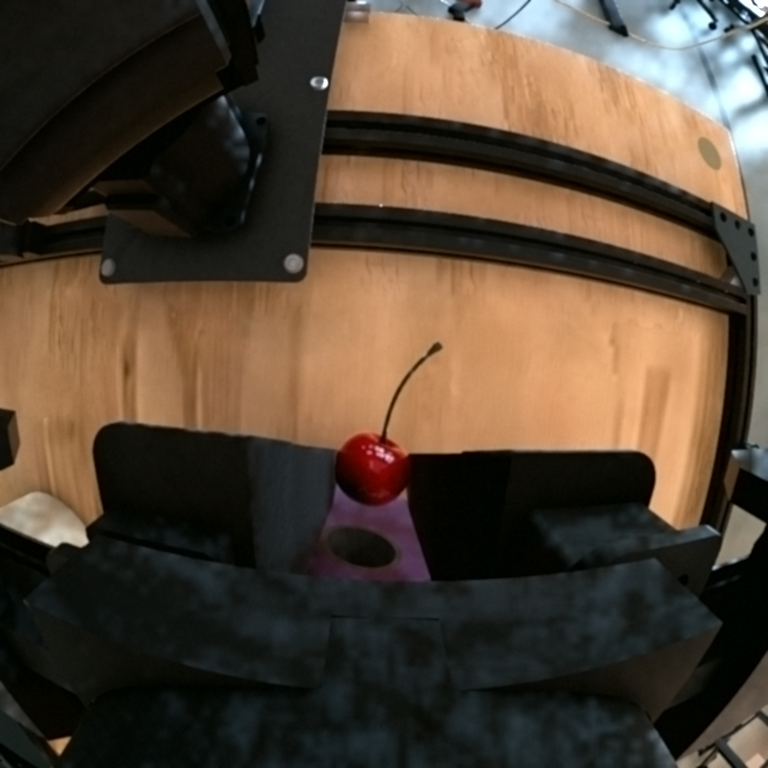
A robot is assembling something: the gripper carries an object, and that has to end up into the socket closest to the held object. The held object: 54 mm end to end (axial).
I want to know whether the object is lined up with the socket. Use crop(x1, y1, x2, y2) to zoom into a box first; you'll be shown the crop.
crop(120, 200, 530, 610)
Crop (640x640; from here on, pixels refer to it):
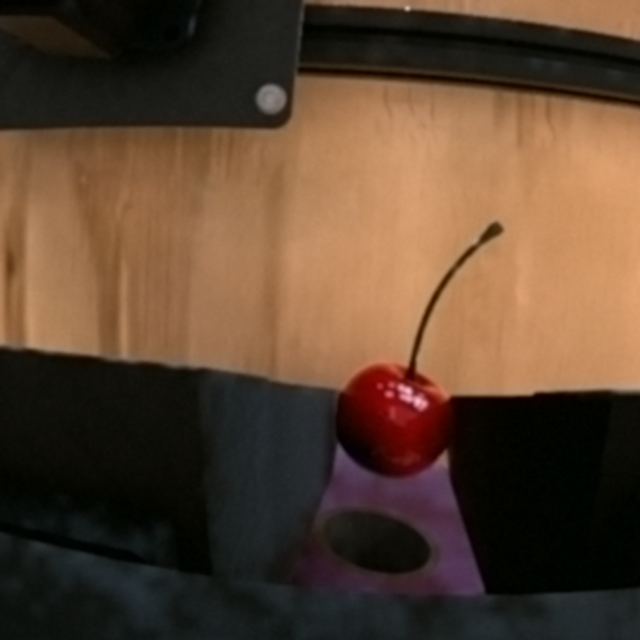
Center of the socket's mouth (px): [376, 540]
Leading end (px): [372, 464]
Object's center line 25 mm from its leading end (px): [423, 354]
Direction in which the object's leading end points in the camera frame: [-0.41, 0.91, 0.09]
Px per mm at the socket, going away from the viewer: 2.2
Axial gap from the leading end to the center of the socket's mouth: 18 mm
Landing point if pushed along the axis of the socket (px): [354, 542]
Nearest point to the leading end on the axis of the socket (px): [394, 464]

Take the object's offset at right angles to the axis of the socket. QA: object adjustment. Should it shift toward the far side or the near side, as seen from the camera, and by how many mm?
Far side, 3 mm

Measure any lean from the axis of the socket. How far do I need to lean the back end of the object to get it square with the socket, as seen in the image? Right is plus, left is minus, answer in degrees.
-11°

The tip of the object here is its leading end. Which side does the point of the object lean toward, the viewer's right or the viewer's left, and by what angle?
The viewer's left, 11°
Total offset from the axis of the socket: 5 mm
